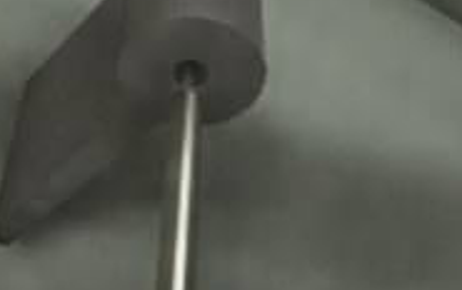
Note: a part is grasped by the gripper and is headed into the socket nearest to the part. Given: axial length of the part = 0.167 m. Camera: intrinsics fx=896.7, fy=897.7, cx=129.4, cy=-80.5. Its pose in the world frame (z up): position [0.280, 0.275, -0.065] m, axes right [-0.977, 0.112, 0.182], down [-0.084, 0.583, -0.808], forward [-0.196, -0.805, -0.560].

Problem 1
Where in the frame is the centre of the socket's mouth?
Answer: (190, 74)

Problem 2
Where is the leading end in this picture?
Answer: (187, 97)

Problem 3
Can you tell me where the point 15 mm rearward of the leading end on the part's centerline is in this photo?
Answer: (183, 179)

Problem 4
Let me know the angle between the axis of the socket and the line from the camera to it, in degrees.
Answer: 44 degrees

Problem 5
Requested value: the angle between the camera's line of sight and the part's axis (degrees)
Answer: 46 degrees

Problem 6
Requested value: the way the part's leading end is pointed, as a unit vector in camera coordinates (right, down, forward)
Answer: [0.10, -0.57, 0.82]

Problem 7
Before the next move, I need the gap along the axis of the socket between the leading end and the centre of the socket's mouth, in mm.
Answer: 3 mm

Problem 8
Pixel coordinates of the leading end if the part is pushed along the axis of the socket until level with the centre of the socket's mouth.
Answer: (188, 83)

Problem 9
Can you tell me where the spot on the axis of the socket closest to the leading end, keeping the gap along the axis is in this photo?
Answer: (190, 87)

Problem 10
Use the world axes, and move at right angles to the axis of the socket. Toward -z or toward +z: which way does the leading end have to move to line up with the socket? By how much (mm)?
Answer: +z, 2 mm

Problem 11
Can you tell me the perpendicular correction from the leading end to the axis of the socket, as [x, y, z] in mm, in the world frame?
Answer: [0.1, 0.0, 2.0]

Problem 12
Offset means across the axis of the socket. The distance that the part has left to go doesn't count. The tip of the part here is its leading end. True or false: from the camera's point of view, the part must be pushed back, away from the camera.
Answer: False

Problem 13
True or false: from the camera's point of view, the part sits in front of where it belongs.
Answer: False

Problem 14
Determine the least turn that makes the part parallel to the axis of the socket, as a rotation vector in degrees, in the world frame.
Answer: [1, 0, 1]

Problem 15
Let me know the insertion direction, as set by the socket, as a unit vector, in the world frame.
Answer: [-0.19, -0.98, 0.00]
